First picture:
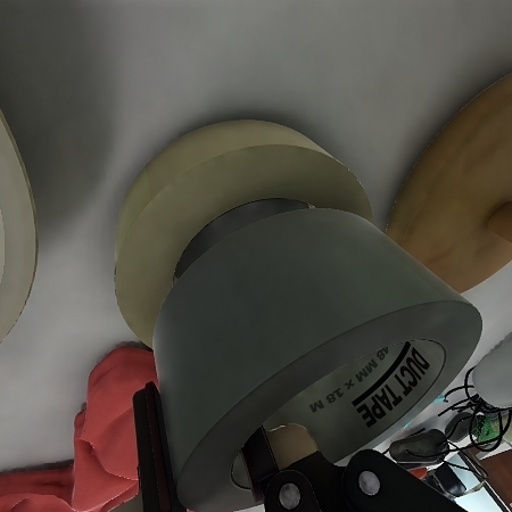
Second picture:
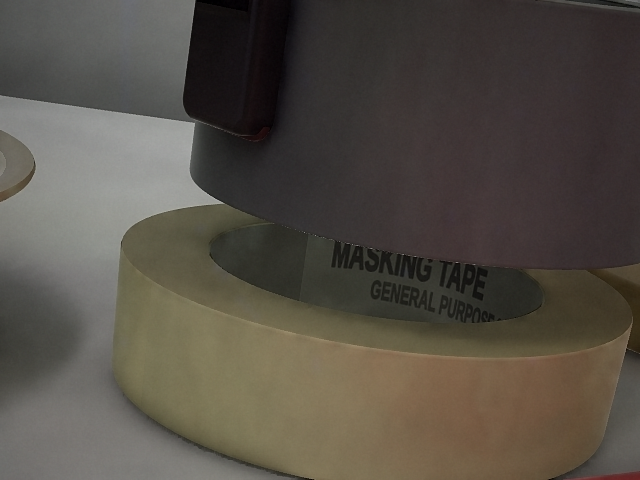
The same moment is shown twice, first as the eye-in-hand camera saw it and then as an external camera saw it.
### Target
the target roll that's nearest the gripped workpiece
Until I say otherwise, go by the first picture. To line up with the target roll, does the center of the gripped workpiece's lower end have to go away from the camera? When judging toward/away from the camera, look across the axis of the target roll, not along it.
No
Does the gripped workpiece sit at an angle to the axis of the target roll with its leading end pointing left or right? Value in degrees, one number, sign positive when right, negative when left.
0
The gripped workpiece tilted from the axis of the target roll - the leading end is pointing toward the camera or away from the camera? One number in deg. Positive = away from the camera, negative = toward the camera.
0
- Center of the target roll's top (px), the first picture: (264, 279)
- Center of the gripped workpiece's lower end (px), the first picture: (286, 319)
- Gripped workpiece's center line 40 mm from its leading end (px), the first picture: (334, 404)
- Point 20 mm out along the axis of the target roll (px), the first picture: (282, 310)
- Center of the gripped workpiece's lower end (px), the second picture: (426, 199)
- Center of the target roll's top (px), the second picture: (376, 264)
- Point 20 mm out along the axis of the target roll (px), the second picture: (389, 178)
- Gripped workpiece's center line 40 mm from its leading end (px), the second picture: (456, 14)
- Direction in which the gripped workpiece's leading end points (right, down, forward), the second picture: [-0.14, 0.96, 0.25]
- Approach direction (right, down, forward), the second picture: [-0.13, 0.96, 0.24]
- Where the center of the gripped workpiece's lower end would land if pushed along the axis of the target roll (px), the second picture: (414, 275)
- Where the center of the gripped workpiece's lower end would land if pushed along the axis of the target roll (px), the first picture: (271, 292)
